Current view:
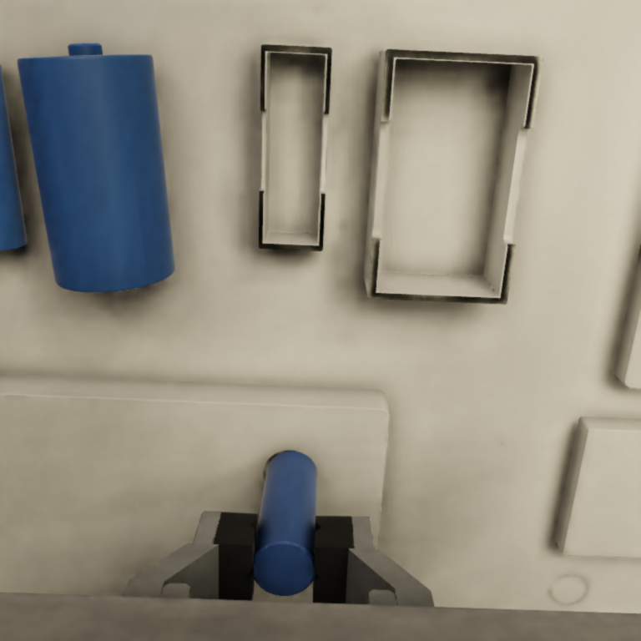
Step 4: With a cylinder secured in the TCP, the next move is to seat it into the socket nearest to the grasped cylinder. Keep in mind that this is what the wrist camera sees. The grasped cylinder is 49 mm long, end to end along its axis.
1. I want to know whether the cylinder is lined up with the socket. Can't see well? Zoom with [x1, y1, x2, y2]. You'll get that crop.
[160, 361, 440, 641]
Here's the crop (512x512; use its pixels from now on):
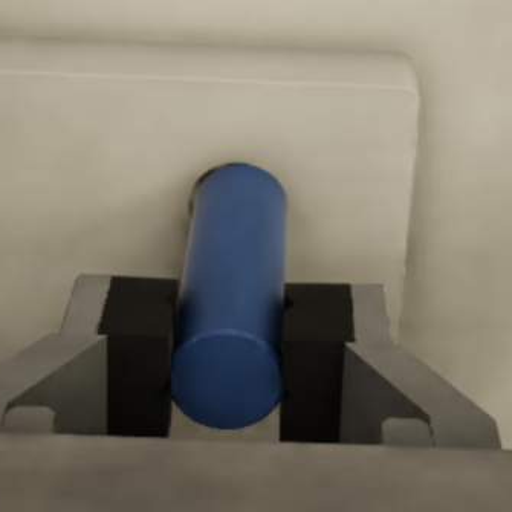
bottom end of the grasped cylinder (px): (241,205)
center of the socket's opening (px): (237,206)
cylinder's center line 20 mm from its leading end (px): (235,267)
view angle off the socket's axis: 33.6°
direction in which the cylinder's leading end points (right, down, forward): [0.00, -0.28, 0.96]
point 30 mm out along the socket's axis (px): (229,316)
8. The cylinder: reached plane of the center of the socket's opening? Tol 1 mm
no
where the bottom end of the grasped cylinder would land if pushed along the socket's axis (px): (242,193)
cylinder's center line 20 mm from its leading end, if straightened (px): (236,276)
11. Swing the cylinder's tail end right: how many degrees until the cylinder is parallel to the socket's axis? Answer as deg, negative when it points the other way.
+0.5
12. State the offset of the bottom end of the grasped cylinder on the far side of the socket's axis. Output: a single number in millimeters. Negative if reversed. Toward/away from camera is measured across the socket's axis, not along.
-3
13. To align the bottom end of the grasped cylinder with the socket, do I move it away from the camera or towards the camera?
away
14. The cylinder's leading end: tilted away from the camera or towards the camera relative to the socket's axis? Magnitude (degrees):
4.9° away
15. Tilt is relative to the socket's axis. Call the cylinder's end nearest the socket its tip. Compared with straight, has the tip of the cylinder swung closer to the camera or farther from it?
farther
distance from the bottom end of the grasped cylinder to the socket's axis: 3 mm
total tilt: 4.9°
